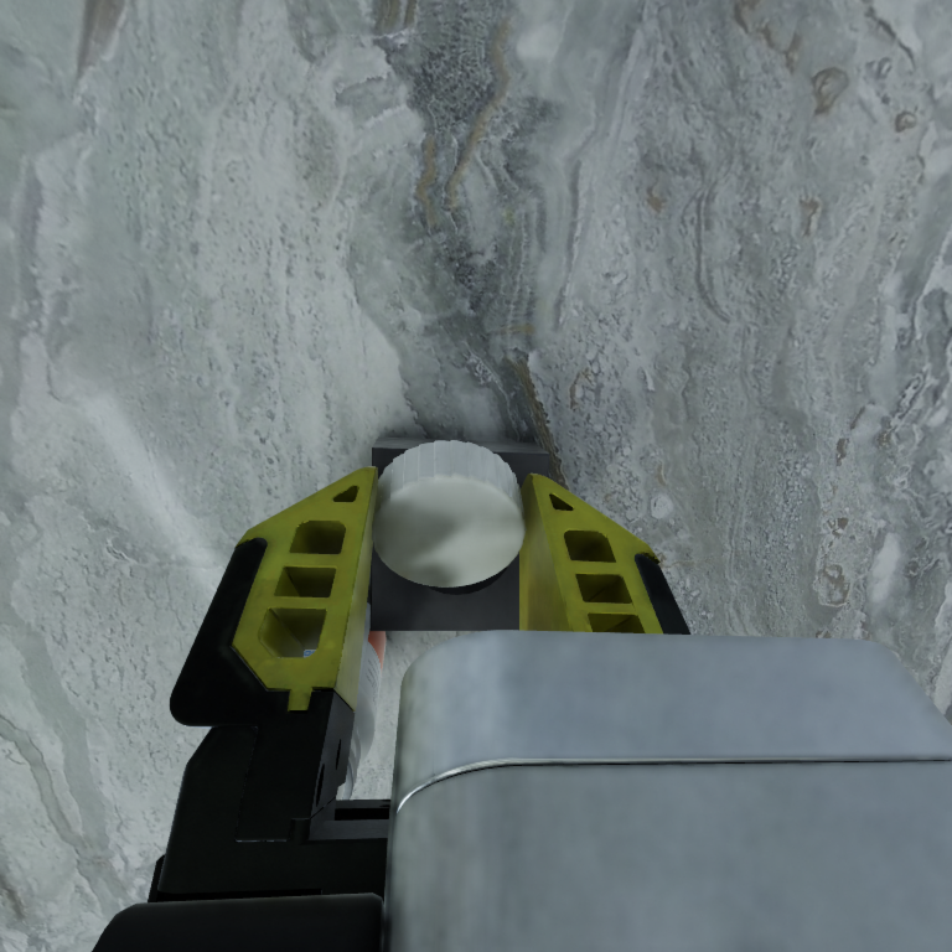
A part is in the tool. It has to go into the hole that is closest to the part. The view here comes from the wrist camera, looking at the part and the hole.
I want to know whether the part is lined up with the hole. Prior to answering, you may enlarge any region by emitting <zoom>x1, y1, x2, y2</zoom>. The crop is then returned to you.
<zoom>180, 280, 580, 680</zoom>
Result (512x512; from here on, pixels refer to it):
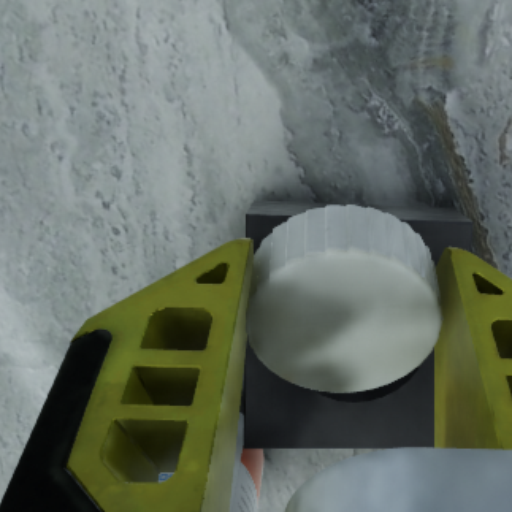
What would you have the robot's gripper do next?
Tilt the part's back end 6° right and 24° closer to the camera, pivoting on its leading end. Move the part 0.09 cm right and 2.44 cm farther from the camera. Then slide it straight in.
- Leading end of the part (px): (343, 281)
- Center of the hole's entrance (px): (357, 332)
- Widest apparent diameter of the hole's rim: 150 px
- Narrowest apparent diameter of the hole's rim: 141 px
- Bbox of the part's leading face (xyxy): [250, 204, 434, 346]
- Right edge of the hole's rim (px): (430, 317)
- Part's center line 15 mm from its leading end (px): (344, 328)
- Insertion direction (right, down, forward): [-0.10, -0.21, 0.97]
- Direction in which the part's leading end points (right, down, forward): [-0.06, -0.60, 0.79]
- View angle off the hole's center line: 20°
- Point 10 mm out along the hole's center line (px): (359, 345)
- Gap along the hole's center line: 3.28 cm
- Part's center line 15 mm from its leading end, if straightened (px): (346, 300)
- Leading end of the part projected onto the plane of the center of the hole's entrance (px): (337, 250)
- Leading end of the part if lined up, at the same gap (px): (366, 379)
